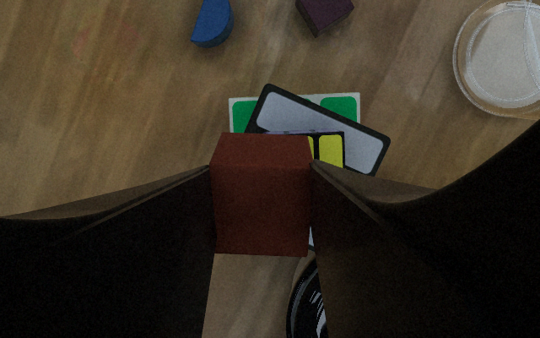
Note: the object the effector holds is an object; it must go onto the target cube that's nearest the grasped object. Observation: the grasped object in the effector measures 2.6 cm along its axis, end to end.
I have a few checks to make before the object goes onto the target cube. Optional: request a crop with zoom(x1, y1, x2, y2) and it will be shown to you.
zoom(140, 10, 460, 330)
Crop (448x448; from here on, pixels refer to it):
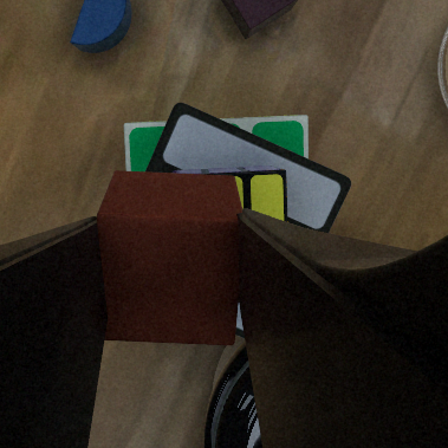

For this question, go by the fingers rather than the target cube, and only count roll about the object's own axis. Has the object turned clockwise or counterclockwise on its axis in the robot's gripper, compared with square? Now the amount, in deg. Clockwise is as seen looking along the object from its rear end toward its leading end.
Clockwise, 5.6°

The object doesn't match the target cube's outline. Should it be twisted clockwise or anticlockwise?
anticlockwise

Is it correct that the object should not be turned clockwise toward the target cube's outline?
Yes

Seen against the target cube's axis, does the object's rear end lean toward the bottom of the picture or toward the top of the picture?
Down

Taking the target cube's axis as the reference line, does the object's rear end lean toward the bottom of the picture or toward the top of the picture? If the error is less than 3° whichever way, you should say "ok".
Down

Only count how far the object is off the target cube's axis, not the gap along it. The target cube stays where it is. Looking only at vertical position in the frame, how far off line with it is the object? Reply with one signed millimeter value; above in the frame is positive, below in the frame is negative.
+2.7 mm

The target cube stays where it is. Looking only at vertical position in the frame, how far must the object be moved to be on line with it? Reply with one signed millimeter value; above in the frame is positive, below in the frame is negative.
-2.7 mm
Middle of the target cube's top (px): [228, 232]
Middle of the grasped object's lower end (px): [172, 228]
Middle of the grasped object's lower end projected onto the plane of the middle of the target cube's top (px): [174, 220]
